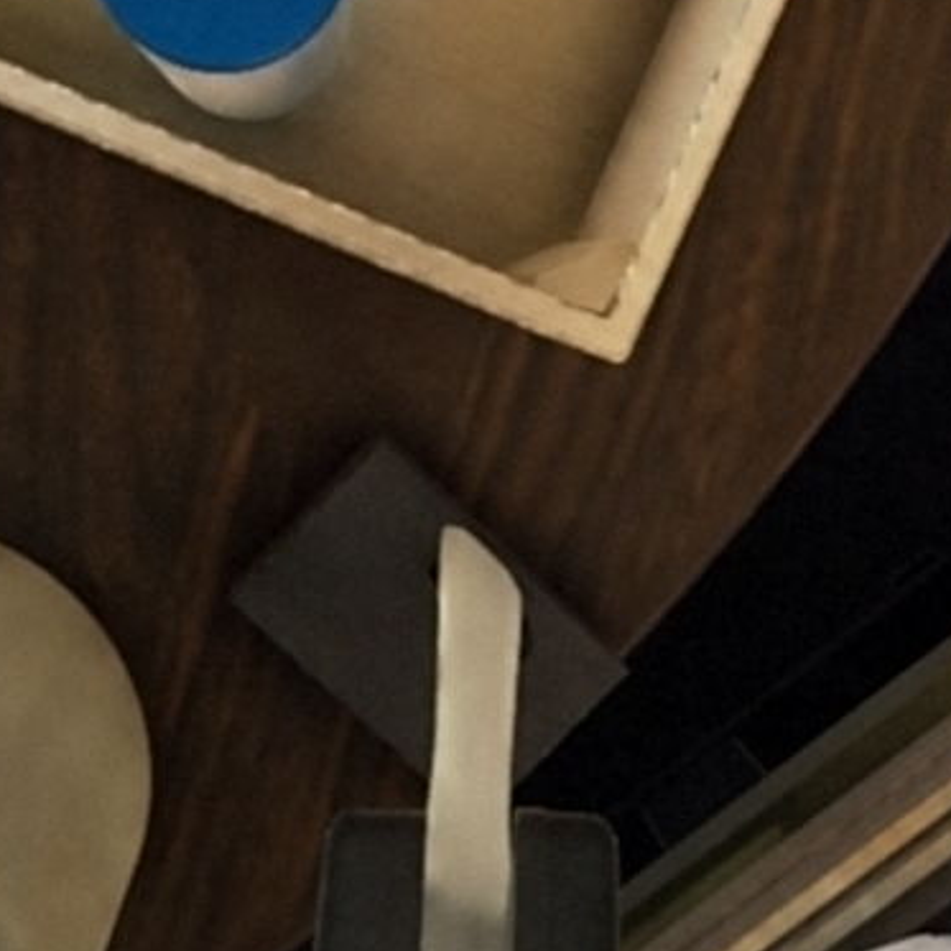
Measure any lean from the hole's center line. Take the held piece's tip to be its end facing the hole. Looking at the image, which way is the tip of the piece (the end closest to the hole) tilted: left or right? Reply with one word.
right
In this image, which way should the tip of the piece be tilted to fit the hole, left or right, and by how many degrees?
Left, 5.4 degrees
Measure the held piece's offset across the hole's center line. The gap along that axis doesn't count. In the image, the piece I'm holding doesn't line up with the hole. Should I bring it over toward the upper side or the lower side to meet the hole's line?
lower
